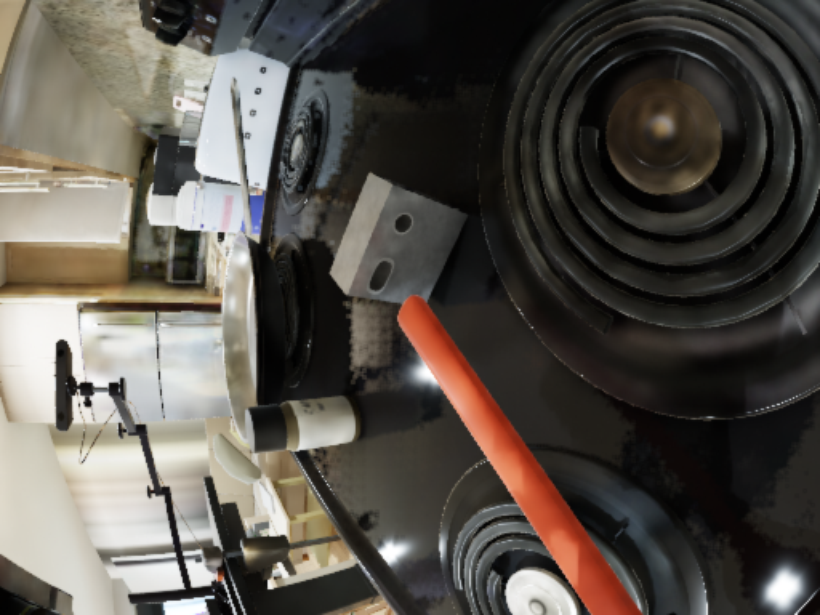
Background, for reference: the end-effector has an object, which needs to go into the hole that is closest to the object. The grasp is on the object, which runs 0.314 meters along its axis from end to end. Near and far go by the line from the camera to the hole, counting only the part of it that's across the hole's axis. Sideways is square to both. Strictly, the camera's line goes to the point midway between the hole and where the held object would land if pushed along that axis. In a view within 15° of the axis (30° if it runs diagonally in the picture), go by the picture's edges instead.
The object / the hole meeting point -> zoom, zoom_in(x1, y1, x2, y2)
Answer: zoom_in(330, 230, 500, 400)
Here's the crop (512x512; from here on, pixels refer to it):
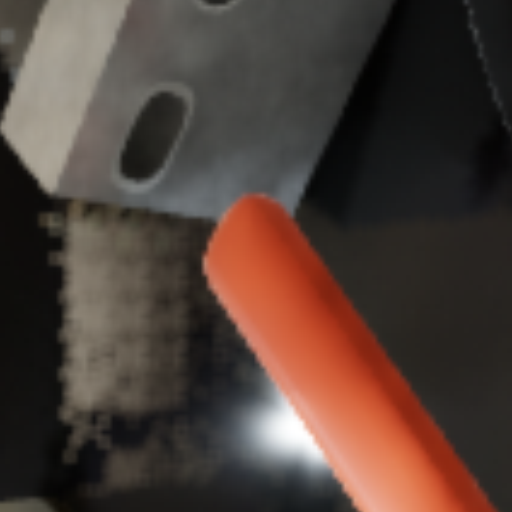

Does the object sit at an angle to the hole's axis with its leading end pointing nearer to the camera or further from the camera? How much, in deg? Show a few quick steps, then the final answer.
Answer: If it were straight, the object would be seen about 45° from end-on
It's seen about 47° from end-on
Its tail end leans 47 - 45 = 2° further from the camera, so its leading end points nearer to the camera
So: Nearer, 2°

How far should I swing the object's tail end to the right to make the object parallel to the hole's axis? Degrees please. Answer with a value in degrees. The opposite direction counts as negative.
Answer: 8
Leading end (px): (230, 222)
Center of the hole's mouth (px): (152, 137)
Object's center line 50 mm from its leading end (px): (390, 457)
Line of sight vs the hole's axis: 39°
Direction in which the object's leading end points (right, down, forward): [-0.42, -0.61, 0.67]
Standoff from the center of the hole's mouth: 30.9 mm
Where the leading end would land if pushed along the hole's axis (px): (144, 135)
